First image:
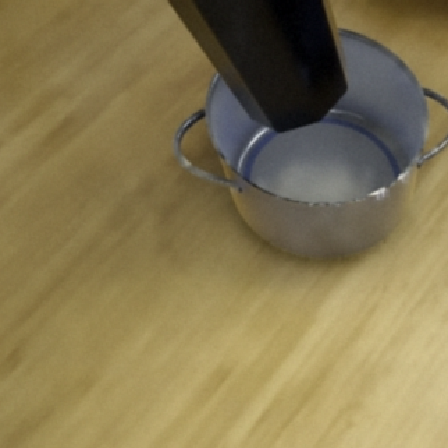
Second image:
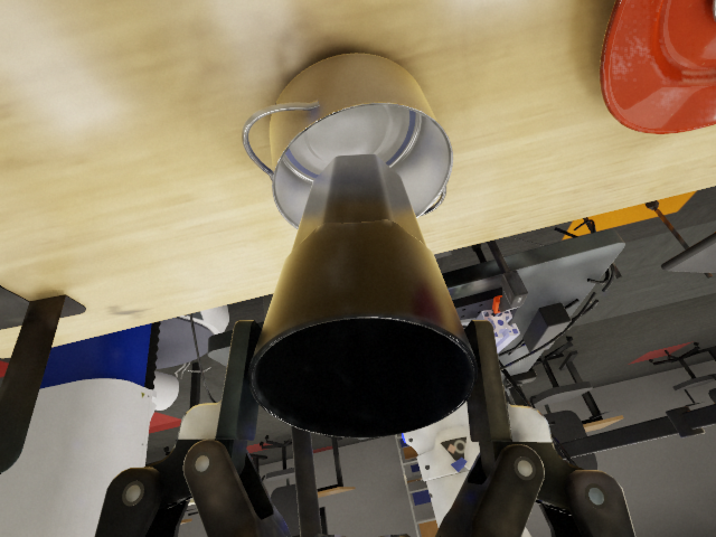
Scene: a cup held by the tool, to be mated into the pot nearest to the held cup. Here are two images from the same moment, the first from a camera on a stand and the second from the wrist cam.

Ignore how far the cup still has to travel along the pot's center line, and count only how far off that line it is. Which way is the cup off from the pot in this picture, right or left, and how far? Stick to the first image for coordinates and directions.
Left, 9.8 mm
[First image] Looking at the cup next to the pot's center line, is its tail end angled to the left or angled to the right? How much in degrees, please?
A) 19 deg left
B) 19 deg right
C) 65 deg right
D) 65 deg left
A
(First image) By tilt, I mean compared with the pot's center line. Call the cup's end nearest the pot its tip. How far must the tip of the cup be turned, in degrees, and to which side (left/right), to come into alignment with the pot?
19 degrees, left
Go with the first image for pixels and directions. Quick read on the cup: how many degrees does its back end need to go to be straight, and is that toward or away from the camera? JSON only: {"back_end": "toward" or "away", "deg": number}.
{"back_end": "toward", "deg": 5}
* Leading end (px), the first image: [298, 90]
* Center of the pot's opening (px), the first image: [319, 110]
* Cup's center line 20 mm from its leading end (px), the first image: [280, 52]
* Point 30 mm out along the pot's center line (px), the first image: [316, 58]
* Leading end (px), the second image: [357, 194]
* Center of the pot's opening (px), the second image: [364, 186]
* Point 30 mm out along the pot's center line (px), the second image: [375, 222]
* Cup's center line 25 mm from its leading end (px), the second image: [358, 217]
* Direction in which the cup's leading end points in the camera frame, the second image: [-0.02, -0.66, 0.75]
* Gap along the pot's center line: 12.5 mm
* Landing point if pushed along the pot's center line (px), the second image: [353, 180]
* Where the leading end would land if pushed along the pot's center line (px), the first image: [300, 110]
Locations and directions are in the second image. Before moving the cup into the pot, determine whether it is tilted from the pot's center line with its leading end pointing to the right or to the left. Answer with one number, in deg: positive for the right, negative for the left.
6
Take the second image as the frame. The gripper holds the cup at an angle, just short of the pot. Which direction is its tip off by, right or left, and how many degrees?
Right, 6 degrees
